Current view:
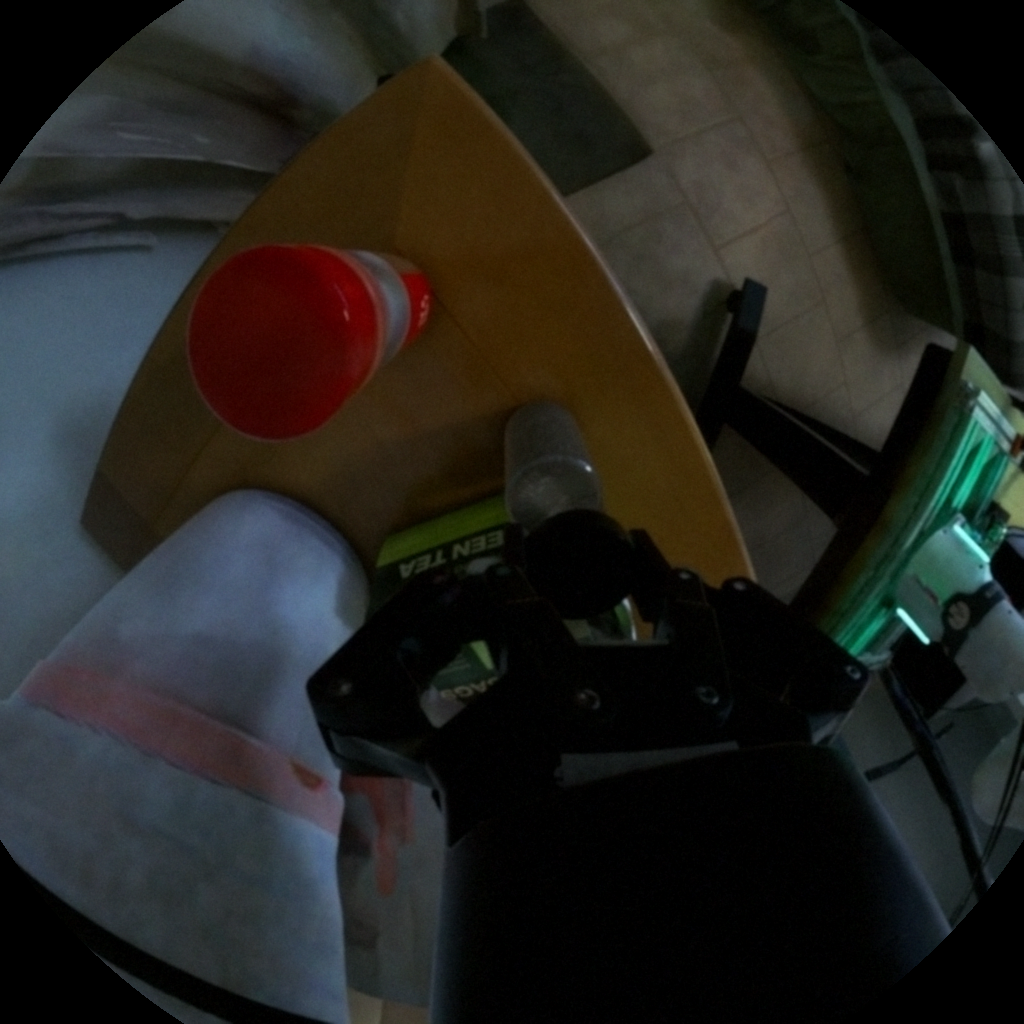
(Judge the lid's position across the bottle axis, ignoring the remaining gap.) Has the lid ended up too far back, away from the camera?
Yes
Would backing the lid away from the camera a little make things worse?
Yes
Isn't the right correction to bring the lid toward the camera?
Yes
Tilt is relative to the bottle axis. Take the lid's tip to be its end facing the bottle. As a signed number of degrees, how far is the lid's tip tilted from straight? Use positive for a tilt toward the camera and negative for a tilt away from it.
-3.8°
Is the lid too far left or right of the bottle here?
right
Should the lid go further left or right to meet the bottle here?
left
